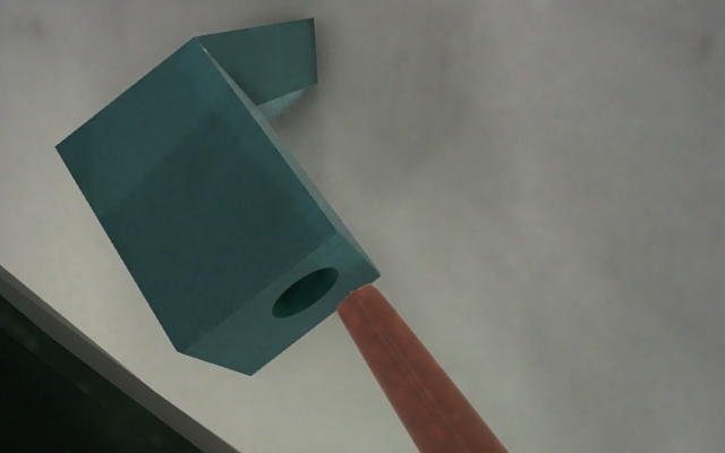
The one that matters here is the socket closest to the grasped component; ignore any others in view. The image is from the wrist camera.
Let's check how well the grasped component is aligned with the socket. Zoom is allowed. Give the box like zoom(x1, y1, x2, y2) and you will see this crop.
zoom(180, 93, 540, 453)
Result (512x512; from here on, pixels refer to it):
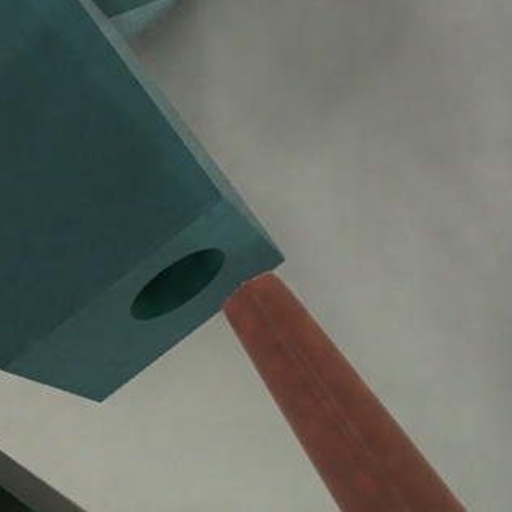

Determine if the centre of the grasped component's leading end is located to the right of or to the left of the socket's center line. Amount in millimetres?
right, 5.4 mm

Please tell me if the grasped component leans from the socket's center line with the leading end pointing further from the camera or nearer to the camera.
nearer

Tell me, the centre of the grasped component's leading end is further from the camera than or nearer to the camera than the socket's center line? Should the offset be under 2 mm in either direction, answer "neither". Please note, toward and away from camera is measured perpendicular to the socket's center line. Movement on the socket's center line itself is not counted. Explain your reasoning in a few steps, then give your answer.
Leading end at (242, 281), socket at (178, 284)
Gap along the axis ≈ 6.8 mm
Pushed straight in, it lands at (204, 227)
Its miss has a component of 31.4 px nearer to the camera
Scale that way ≈ 3.72 px/mm
Offset = 31.4 / 3.72 = 8.4 mm
Answer: nearer
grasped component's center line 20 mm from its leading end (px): (365, 460)
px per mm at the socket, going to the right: 9.8
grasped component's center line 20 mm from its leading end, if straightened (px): (367, 455)
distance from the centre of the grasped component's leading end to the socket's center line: 10.0 mm
